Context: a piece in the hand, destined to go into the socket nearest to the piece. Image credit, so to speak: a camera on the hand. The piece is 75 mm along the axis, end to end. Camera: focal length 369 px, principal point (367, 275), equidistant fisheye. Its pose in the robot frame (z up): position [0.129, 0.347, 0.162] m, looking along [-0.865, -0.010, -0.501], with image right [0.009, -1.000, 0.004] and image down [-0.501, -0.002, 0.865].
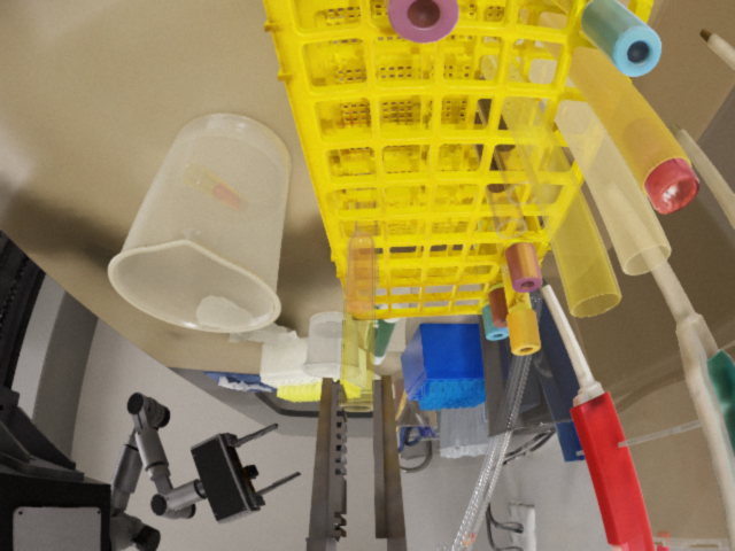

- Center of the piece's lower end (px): (362, 232)
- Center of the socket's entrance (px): (362, 233)
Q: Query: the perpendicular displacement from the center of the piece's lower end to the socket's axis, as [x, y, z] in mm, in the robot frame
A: [-2.7, -0.1, 0.0]
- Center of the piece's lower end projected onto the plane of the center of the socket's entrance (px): (362, 230)
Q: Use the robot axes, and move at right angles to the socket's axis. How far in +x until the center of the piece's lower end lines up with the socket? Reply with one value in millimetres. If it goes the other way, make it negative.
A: -2.7
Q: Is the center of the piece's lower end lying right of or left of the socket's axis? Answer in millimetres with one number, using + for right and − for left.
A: -0.1
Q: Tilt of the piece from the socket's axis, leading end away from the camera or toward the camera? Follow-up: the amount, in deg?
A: Away, 2.0 deg
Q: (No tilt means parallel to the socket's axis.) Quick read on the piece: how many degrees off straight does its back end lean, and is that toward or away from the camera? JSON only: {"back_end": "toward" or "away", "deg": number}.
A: {"back_end": "toward", "deg": 2.0}
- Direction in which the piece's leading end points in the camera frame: [0.02, -0.85, 0.53]
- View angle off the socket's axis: 53.4 deg
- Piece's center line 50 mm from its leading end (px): (358, 341)
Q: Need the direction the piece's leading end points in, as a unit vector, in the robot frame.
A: [-0.03, -0.02, -1.00]
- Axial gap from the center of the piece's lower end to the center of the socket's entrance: 1.6 mm
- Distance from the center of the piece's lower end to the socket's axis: 2.7 mm
